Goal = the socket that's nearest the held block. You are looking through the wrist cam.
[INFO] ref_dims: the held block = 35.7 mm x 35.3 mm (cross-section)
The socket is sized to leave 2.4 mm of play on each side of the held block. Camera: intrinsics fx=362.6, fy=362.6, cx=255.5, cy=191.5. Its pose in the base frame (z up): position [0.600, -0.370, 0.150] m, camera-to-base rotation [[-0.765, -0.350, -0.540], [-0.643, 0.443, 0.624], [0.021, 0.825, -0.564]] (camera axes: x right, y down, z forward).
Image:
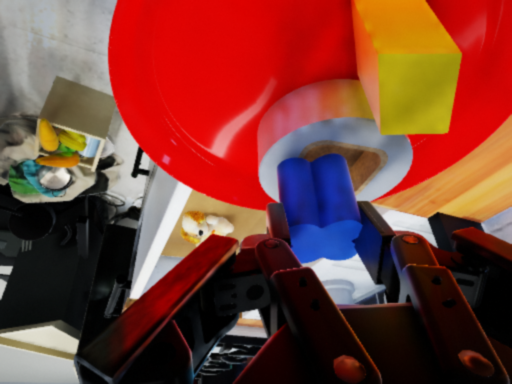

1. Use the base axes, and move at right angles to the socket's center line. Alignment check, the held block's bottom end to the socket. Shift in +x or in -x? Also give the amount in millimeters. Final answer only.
7.4 mm -x

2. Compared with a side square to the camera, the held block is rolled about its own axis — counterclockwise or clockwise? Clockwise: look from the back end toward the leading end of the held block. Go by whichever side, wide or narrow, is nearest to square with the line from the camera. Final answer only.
clockwise

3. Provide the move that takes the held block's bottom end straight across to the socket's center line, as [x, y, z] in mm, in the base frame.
[-7.4, -9.3, 0.0]

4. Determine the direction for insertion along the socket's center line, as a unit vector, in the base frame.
[0.00, 0.00, -1.00]

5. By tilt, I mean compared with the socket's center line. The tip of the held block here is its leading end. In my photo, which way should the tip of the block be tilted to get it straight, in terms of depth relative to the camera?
Toward the camera

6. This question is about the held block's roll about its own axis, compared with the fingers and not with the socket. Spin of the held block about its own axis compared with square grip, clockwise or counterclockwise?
counterclockwise

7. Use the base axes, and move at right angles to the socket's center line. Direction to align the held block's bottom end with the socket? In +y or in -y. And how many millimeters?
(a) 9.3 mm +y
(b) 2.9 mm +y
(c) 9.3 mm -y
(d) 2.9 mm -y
c

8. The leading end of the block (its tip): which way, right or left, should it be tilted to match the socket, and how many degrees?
Right, 2°

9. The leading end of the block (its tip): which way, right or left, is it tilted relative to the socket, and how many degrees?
Left, 2°

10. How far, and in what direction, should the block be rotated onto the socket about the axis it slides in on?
22 degrees clockwise

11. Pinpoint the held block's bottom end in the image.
(311, 179)

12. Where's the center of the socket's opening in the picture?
(333, 173)

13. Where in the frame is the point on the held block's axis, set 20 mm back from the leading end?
(316, 209)

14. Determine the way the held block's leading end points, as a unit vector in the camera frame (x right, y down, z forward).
[-0.03, -0.78, 0.63]

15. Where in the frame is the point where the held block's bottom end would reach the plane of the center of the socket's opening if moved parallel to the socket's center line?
(310, 176)

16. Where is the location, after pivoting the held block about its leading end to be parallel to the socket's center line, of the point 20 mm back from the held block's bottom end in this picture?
(315, 211)
